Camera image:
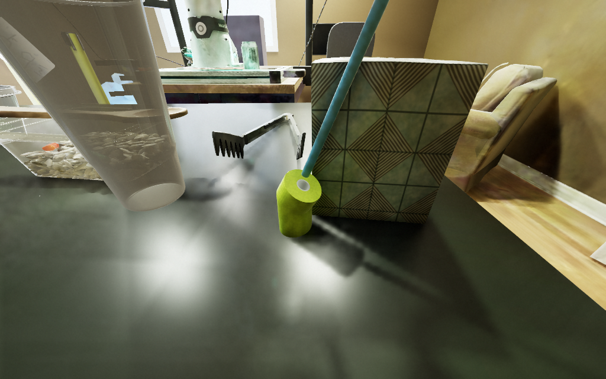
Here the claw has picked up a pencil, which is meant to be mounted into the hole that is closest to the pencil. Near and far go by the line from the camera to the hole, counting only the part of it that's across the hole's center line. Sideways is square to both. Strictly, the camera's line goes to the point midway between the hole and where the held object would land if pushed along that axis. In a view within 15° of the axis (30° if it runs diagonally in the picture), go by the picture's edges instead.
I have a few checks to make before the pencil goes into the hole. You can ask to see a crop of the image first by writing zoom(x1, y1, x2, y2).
zoom(270, 110, 370, 210)
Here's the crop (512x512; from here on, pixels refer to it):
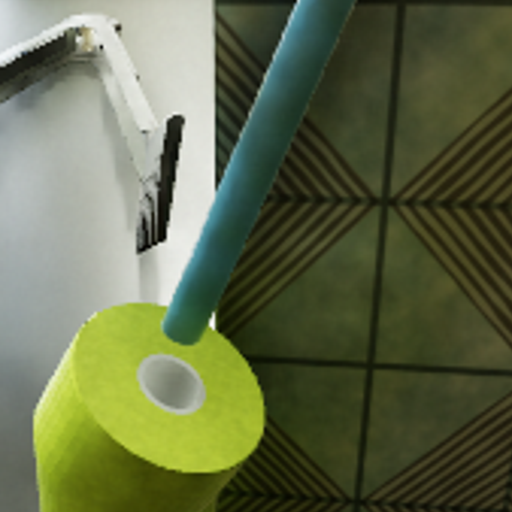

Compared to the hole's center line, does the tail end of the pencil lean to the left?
Yes

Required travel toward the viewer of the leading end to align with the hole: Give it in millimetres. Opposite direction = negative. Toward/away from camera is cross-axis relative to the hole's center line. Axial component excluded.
4.4

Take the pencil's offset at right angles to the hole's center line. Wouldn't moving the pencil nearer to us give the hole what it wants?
Yes

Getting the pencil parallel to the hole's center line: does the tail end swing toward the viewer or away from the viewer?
Toward

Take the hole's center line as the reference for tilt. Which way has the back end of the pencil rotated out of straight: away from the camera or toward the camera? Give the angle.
Away from the camera, 11°
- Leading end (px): [179, 335]
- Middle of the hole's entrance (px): [171, 383]
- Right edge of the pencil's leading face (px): [199, 345]
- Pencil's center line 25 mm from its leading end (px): [240, 197]
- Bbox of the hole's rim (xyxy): [143, 358, 199, 408]
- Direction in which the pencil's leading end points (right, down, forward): [-0.34, 0.75, 0.57]
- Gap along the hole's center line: 5.2 mm
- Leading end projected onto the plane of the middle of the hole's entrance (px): [166, 356]
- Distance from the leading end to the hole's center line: 5.4 mm
